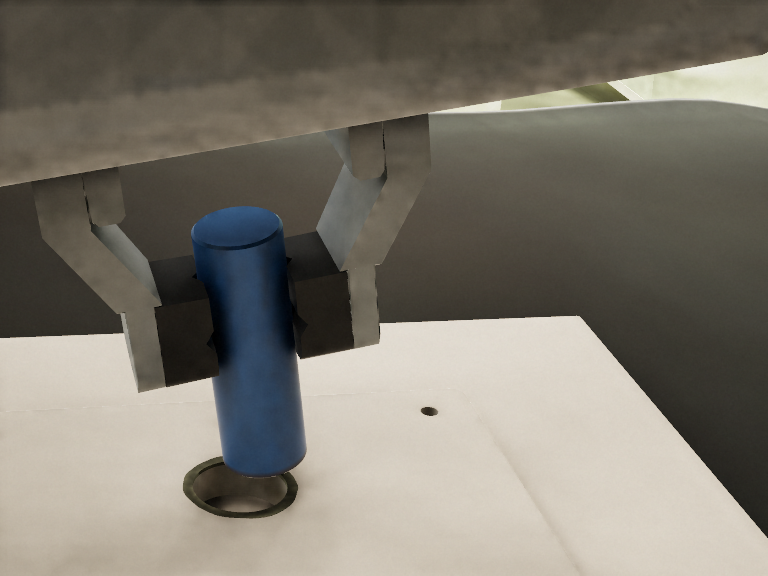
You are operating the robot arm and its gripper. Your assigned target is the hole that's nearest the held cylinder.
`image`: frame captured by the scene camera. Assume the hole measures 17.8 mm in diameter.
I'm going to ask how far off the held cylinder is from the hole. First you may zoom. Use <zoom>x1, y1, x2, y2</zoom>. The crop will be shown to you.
<zoom>0, 126, 450, 576</zoom>
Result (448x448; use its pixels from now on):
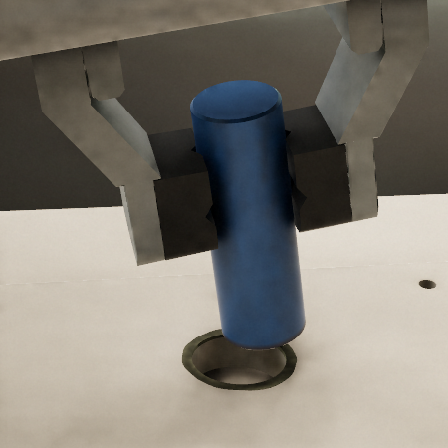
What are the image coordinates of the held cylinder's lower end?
(263, 326)
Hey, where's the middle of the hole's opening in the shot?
(239, 358)
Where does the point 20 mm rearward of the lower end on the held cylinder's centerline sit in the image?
(252, 238)
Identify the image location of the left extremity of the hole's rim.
(191, 355)
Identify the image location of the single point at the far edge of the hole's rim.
(241, 333)
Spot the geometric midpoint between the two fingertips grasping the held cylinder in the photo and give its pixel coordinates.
(253, 232)
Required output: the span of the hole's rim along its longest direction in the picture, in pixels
95
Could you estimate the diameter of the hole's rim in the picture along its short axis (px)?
51
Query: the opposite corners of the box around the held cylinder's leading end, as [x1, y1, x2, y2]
[222, 302, 305, 352]
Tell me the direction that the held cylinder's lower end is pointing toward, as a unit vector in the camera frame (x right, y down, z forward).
[0.06, 0.86, 0.50]
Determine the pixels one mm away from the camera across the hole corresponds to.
2.9
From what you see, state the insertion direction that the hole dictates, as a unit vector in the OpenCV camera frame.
[-0.09, 0.90, 0.42]
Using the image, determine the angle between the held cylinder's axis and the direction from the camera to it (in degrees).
54.3
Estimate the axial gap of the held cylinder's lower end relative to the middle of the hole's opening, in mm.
5.2
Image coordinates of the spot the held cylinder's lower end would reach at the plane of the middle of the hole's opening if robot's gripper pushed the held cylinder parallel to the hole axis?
(262, 350)
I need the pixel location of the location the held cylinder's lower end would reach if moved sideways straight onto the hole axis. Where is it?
(240, 334)
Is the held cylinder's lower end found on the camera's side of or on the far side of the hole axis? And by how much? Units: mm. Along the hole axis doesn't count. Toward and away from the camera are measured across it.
3.3 mm to the far side
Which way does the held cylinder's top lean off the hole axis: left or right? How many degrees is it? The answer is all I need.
9.2° left
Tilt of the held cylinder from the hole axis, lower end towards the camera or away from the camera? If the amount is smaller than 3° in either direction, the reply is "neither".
away
